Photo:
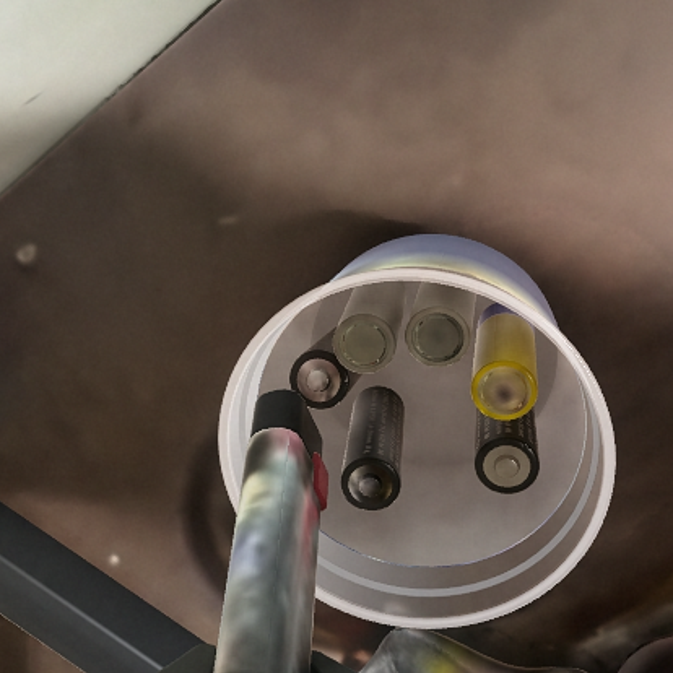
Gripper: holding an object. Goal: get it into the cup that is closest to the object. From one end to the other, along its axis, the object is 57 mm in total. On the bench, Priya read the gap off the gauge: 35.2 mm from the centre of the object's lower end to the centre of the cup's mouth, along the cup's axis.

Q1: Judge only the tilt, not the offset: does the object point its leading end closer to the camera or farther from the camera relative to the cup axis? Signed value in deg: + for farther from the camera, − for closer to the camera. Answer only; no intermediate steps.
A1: -18

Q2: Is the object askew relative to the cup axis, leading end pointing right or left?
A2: left

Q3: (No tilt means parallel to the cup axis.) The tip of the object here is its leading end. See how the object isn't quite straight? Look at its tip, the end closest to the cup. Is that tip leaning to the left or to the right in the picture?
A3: Left

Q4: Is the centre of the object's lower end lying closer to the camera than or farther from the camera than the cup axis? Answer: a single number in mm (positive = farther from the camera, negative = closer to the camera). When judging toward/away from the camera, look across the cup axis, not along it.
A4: -15.2

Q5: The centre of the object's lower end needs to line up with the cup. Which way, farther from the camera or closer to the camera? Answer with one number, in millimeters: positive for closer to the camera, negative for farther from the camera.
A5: -15.2

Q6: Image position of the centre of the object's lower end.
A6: (289, 421)

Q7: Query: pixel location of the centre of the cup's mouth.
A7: (405, 459)

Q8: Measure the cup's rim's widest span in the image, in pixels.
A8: 377

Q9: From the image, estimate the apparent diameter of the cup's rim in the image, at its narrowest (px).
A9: 334

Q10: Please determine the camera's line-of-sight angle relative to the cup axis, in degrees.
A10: 25

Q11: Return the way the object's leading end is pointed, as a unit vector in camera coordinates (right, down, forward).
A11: [0.14, -0.63, 0.76]

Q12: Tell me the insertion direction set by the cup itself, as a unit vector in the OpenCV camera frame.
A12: [0.28, -0.31, 0.91]

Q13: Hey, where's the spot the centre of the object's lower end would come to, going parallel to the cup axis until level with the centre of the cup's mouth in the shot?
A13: (323, 358)

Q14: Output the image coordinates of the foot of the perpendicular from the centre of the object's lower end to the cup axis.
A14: (387, 540)

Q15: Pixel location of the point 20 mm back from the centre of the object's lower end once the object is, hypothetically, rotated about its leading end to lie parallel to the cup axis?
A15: (264, 469)
